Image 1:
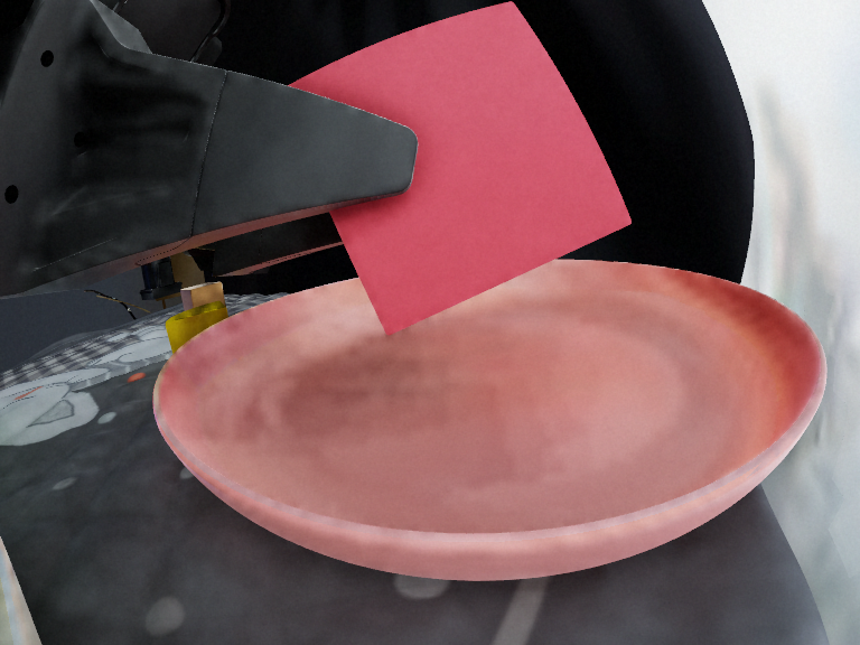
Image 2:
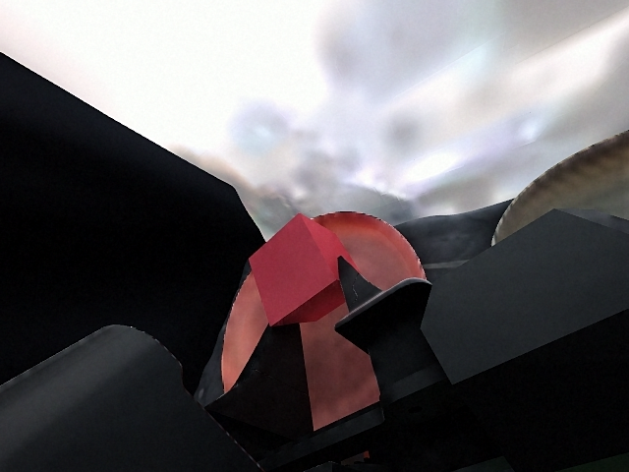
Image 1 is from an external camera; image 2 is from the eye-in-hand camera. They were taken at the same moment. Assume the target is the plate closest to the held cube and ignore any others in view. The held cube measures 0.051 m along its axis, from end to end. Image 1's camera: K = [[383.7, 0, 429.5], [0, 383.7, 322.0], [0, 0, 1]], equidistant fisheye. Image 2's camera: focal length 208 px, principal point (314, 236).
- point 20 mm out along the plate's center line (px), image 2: (288, 290)
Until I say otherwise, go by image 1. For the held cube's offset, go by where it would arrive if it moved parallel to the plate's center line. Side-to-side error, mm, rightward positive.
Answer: 2.8 mm
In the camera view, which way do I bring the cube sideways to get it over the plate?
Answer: To the left
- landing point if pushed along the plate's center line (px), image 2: (334, 282)
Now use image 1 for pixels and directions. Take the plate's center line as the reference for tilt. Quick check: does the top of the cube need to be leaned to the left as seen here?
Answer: No.
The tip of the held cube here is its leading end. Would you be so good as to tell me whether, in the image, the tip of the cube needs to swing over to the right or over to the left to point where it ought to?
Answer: It needs to swing 20° over to the left.
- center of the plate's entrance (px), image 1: (485, 297)
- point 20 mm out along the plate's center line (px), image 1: (481, 236)
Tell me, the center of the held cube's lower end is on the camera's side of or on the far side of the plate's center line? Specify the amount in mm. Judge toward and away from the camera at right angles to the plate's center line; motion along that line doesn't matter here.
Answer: camera's side, 32.6 mm
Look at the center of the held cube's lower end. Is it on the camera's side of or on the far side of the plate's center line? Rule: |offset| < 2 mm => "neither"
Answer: camera's side
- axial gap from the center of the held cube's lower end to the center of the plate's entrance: 12.7 mm
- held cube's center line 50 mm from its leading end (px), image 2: (286, 267)
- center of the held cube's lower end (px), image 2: (326, 276)
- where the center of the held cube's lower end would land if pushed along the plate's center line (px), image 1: (497, 325)
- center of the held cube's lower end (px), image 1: (494, 274)
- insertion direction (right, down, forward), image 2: [0.55, 0.56, 0.62]
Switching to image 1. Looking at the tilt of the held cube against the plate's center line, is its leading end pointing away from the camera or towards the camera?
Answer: towards
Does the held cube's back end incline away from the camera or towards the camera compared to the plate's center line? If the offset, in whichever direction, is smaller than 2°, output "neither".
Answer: away
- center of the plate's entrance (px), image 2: (302, 299)
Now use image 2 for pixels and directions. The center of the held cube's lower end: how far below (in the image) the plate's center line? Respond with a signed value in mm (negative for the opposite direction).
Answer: -26.9
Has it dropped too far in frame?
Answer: No
